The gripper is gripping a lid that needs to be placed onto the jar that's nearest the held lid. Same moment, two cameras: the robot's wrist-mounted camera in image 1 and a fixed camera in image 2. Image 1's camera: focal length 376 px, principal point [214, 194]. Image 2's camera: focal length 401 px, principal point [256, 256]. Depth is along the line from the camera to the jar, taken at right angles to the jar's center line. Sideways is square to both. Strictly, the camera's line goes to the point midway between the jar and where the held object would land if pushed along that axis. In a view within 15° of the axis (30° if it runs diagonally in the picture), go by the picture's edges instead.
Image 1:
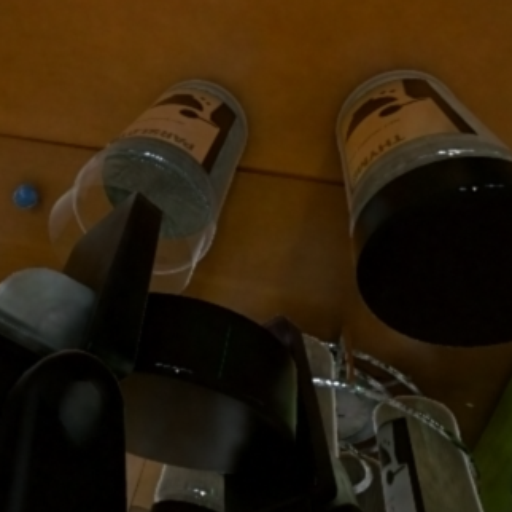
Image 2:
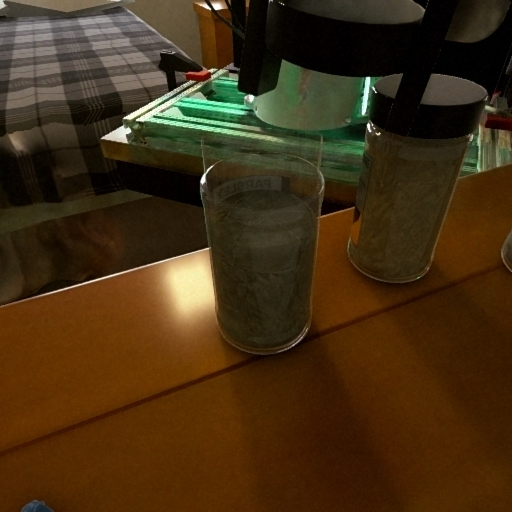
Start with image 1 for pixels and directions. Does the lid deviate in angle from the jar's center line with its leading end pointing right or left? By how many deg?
left, 5°
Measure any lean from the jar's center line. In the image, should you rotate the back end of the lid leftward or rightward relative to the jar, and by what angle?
Leftward, 5°
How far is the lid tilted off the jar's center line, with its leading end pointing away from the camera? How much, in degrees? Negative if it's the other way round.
-6
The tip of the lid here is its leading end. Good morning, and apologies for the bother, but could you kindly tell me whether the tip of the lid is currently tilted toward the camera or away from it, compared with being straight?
Toward
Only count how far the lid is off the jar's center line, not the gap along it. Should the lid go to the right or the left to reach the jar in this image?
The left
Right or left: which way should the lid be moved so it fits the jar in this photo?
left
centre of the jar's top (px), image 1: [139, 219]
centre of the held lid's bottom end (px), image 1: [183, 359]
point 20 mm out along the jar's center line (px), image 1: [109, 265]
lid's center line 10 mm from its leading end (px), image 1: [170, 413]
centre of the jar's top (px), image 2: [262, 176]
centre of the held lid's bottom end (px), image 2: [337, 48]
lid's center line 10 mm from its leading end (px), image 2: [345, 10]
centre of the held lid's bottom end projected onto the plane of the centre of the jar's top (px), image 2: [326, 165]
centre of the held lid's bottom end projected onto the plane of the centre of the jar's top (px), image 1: [221, 240]
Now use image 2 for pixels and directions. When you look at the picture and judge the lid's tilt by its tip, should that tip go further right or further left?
The tip should go further right.
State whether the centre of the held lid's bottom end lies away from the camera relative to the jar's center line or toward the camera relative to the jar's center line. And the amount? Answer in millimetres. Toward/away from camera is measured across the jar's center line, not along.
away, 10 mm
